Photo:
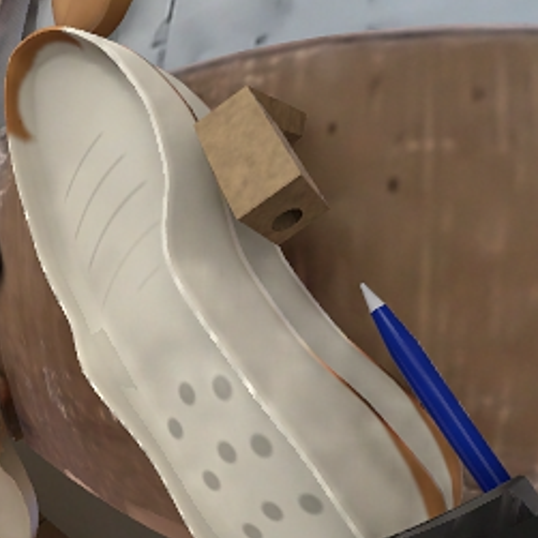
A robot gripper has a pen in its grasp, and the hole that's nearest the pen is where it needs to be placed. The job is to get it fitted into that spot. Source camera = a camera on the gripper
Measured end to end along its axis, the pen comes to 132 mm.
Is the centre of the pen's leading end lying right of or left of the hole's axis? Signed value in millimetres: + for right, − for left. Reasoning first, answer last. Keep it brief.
Leading end at (361, 284), hole at (287, 220)
Gap along the axis ≈ 27.3 mm
Pushed straight in, it lands at (312, 205)
Its miss has a component of 29.1 px right
Scale that way ≈ 3.52 px/mm
Offset = 29.1 / 3.52 = 8.3 mm
=> 8.3

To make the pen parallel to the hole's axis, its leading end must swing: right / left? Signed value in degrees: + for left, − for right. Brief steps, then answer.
Leading end at (361, 284)
50 mm back along its center line: (469, 446)
If it were straight, that would be at (469, 445)
The difference has a component of 0.1 px left
At about 4.05 px/mm, that's 0.1 / 4.05 = 0.0 mm
Its back end leans asin(0.0 / 50) = 0° that way
=> 0

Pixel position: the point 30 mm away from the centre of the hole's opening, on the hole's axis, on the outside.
(340, 309)

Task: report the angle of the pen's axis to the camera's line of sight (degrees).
75°
